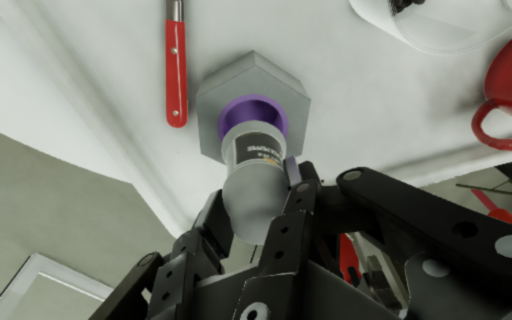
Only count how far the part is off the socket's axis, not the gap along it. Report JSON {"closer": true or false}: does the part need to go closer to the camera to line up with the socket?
{"closer": true}

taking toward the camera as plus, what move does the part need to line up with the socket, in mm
+3 mm

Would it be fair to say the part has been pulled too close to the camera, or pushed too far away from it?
pushed
